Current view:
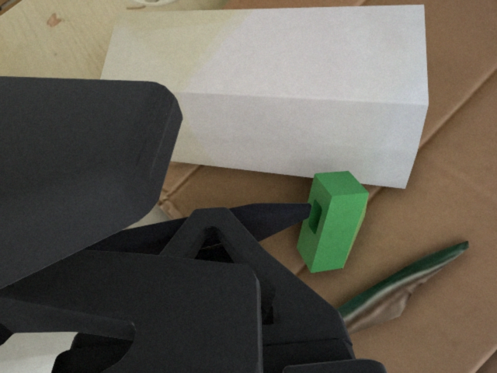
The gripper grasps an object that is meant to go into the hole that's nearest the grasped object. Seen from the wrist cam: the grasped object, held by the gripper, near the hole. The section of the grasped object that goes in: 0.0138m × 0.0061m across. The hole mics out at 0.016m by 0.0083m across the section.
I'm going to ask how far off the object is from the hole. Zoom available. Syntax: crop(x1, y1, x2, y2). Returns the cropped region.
crop(230, 160, 330, 260)
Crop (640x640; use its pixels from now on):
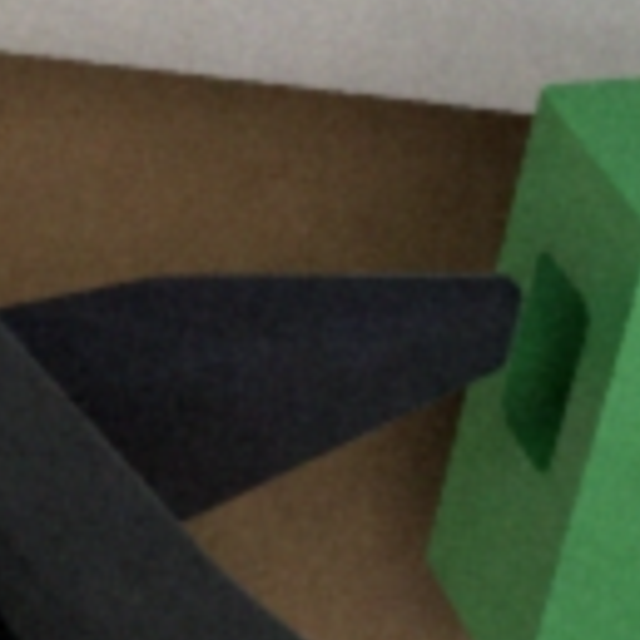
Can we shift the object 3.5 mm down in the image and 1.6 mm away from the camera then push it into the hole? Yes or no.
No. Swing the object's back end 7 deg up in the image and 4 deg toward the camera, pivoting on its leading end. Roll it 9 deg counterclockwise, as seen from its back end. Then make that move, and slide it straight in.
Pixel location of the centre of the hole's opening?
[543, 364]
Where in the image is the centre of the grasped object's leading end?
[513, 318]
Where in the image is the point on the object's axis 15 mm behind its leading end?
[321, 365]
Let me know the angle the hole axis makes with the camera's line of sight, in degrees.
63 deg
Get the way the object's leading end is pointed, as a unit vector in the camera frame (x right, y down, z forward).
[0.95, -0.21, 0.25]
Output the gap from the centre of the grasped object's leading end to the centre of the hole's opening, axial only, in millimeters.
2.7 mm
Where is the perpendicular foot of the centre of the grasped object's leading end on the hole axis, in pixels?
[510, 367]
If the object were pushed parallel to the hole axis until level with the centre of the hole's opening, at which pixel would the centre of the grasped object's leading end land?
[547, 314]
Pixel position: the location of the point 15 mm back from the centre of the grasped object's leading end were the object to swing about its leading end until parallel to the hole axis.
[321, 338]
